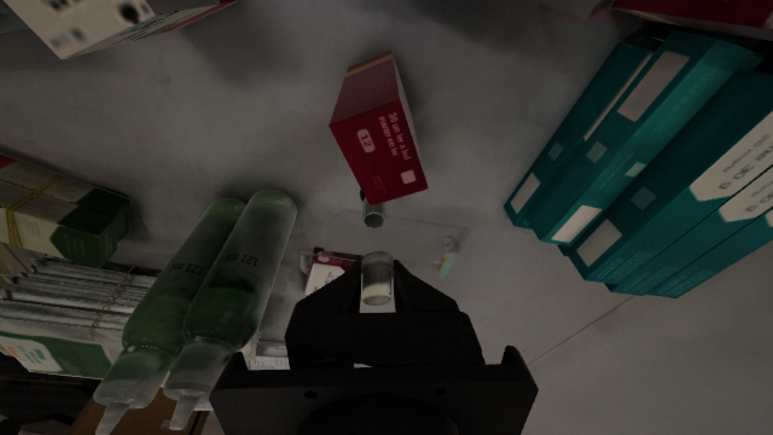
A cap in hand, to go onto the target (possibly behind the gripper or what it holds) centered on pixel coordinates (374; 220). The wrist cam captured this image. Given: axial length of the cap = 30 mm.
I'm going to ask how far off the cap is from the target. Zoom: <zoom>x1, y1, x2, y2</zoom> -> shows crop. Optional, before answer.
<zoom>320, 190, 460, 330</zoom>
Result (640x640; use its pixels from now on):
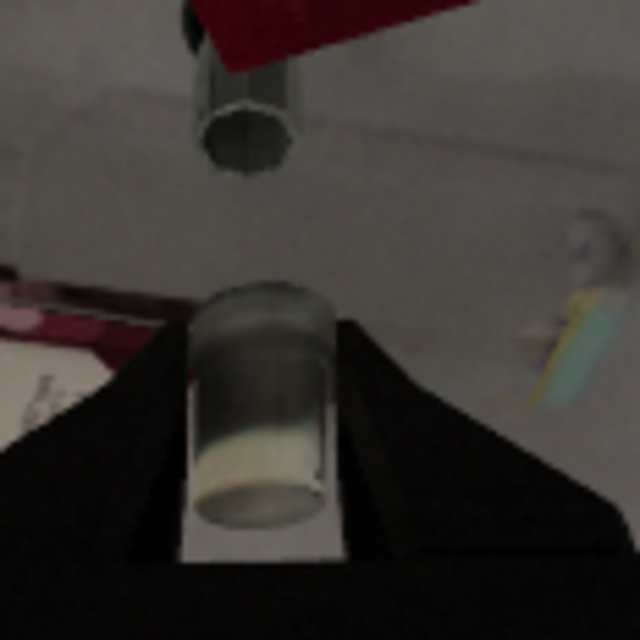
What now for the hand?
Tilt the cap's rear end 11° to the near side, pivoting on its leading end. Shift the cap 2.8 mm left and 12.0 mm to the near side. Then push it straight on.
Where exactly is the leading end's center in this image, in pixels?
(263, 315)
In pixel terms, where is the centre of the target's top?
(247, 141)
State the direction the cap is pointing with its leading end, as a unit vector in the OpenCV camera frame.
[-0.01, -0.79, 0.61]
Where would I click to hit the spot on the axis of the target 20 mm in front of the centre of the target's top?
(245, 233)
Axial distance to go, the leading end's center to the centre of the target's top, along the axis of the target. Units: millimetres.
25.5 mm
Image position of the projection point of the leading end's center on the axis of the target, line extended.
(244, 260)
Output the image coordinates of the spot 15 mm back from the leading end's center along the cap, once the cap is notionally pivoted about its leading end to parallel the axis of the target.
(263, 397)
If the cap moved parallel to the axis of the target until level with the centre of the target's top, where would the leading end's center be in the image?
(263, 196)
